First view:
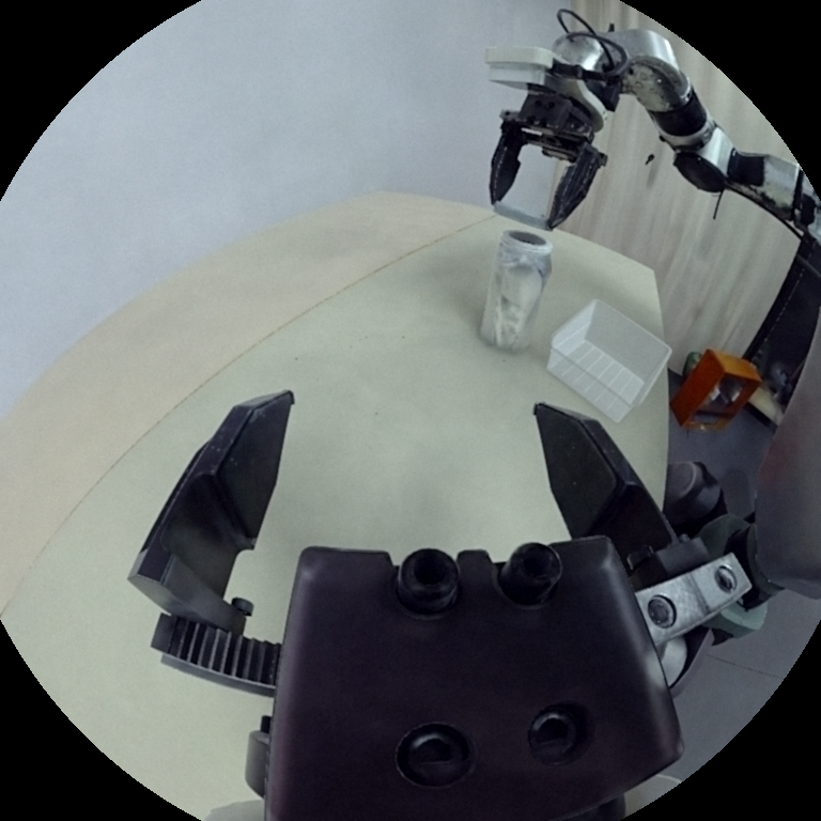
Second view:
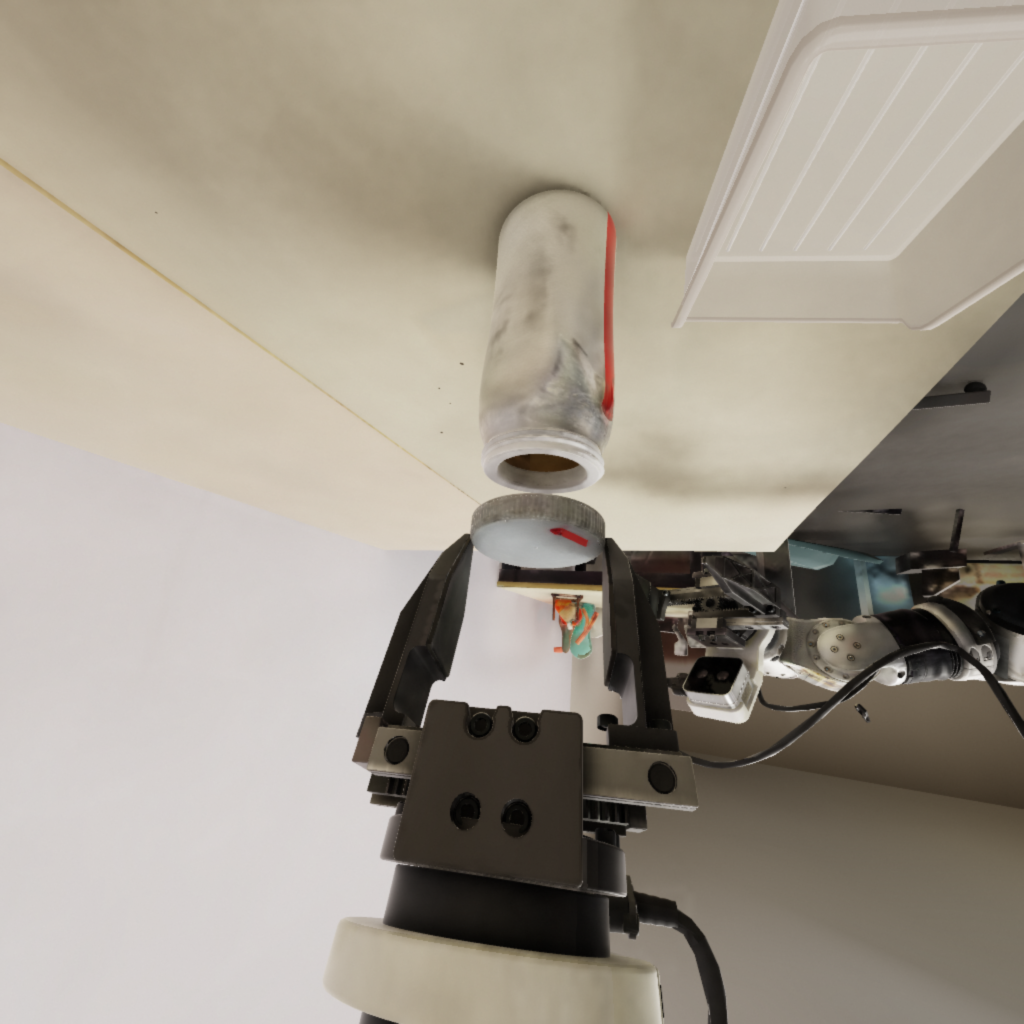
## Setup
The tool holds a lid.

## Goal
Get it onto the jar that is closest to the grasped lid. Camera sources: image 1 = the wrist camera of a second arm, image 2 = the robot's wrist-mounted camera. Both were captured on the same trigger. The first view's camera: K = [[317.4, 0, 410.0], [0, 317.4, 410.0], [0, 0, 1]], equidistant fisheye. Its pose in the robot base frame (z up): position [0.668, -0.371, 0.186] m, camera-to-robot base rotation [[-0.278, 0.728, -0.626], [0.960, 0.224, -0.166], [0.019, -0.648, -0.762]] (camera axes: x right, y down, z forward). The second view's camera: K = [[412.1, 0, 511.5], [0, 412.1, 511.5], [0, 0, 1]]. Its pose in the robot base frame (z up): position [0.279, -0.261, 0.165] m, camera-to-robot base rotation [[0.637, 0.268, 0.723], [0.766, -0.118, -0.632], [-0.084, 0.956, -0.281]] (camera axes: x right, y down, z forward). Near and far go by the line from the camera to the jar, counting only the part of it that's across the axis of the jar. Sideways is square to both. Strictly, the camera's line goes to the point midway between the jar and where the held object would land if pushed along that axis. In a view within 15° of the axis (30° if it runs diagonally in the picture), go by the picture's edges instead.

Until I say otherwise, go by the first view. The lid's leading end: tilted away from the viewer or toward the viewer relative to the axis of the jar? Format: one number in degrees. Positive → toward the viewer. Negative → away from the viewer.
+8
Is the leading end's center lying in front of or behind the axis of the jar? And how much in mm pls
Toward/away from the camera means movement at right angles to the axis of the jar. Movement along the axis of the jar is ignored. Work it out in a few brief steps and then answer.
The first view: leading end at [523, 220], jar at [527, 237]
The second view: leading end at [537, 524], jar at [541, 474]
Let g be the gap along the axis, d the offset away from the first view's camera, and s the offset to the right in the first view
s ≈ -6.1 mm
In the first view it looks 13.0 mm out along the axis: 0.96 g + 0.27 d = 13.0
In the second view it looks 19.2 mm out along the axis: 0.93 g - 0.31 d - 0.2 s = 19.2
Solving: g = 16.2 mm, d = -9.4 mm
Final answer: in front, 9.4 mm
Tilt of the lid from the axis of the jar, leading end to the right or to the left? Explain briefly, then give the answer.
Leading end at [523, 220]
10 mm back along its center line: [526, 209]
If it were straight, that would be at [525, 209]
The difference has a component of 1.3 px to the right
At about 1.26 px/mm, that's 1.3 / 1.26 = 1.0 mm
Its tail end leans asin(1.0 / 10) = 6° that way, so its leading end points to the left
Final answer: left
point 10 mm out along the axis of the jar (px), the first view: [529, 227]
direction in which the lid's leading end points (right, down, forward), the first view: [-0.16, 0.71, 0.68]
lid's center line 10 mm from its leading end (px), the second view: [536, 549]
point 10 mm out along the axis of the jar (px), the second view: [539, 500]
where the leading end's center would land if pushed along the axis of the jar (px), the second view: [540, 485]
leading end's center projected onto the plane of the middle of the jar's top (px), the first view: [519, 238]
